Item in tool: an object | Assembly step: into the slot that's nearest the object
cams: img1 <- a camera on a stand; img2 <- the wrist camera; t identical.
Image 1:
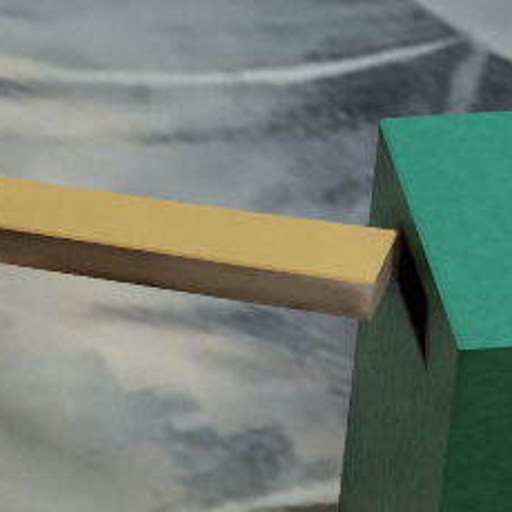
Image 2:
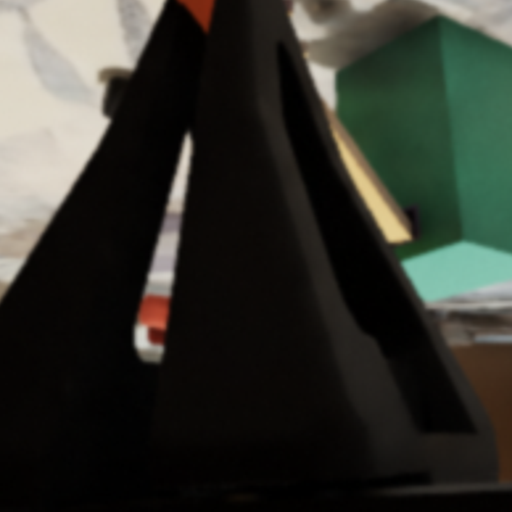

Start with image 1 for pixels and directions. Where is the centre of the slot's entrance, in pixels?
[413, 294]

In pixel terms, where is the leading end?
[384, 274]

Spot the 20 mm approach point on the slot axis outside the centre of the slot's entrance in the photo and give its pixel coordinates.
[227, 307]

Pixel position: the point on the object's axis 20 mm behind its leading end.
[204, 250]

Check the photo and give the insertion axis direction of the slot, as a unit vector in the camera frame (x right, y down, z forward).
[0.97, -0.06, 0.22]

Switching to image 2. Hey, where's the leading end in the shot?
[387, 235]

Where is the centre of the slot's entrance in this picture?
[393, 230]

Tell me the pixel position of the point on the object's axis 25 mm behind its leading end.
[348, 184]

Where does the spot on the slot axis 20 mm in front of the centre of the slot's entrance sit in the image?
[326, 212]

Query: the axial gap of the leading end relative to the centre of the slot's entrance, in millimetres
3.1

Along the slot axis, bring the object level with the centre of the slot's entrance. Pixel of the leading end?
[397, 237]

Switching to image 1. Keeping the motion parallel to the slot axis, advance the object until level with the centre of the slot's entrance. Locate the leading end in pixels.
[413, 272]

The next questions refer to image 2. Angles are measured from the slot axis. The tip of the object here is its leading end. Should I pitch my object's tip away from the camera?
No.

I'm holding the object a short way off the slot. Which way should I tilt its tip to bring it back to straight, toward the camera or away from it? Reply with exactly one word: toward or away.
toward

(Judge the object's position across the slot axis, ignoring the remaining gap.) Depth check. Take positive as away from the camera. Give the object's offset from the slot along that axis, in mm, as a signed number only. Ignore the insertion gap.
-1.9

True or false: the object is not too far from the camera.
True

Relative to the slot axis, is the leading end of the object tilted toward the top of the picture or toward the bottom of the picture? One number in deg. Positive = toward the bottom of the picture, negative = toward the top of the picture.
18

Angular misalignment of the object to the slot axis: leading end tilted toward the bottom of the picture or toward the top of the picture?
down

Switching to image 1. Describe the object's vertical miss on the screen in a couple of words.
Too far up
